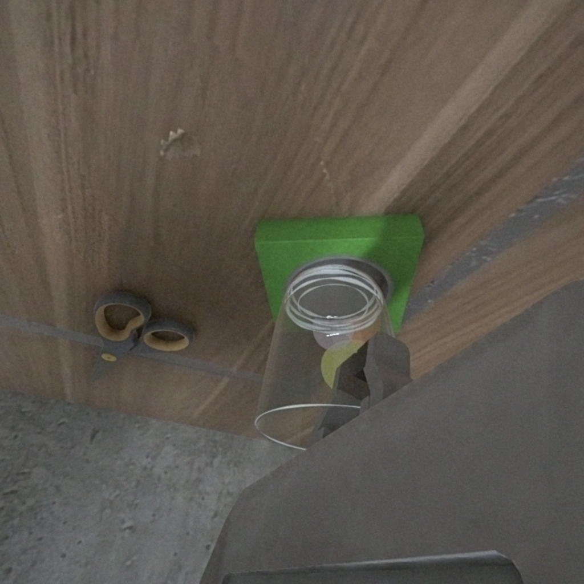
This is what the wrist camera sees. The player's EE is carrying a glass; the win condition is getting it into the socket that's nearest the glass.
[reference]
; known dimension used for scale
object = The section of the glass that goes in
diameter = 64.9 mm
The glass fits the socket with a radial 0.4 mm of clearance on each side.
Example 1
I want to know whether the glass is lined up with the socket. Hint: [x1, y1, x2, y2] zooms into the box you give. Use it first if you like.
[250, 230, 480, 460]
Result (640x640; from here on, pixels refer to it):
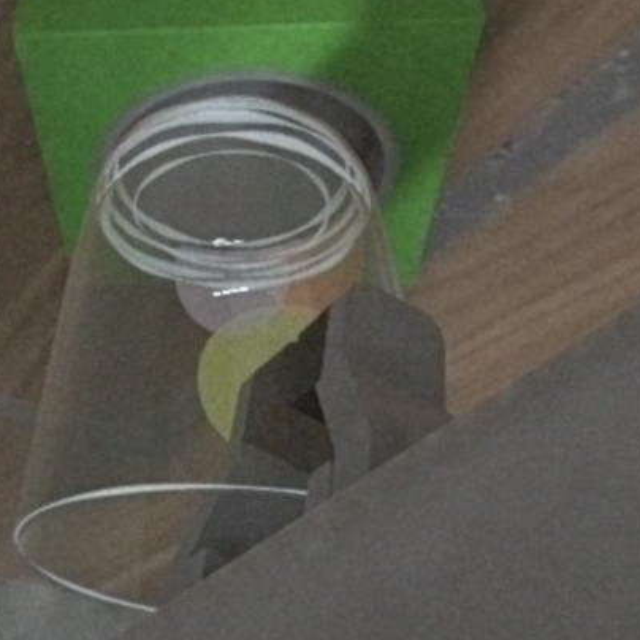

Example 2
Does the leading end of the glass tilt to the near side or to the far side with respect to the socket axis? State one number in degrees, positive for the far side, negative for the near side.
0

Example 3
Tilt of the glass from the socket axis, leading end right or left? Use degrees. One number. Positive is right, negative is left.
+1

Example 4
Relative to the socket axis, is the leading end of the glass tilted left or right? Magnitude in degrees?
1° right

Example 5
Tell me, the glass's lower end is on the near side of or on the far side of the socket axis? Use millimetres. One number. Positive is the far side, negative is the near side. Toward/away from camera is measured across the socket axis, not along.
-4
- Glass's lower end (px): (230, 172)
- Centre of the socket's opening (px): (245, 176)
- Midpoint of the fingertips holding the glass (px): (338, 341)
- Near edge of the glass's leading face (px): (227, 90)
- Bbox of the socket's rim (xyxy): [109, 80, 384, 253]
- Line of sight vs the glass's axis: 51°
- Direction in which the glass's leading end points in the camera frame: [0.08, -0.78, 0.62]
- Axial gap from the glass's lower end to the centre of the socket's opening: 2 mm
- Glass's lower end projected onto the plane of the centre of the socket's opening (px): (230, 167)
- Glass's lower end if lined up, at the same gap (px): (245, 181)
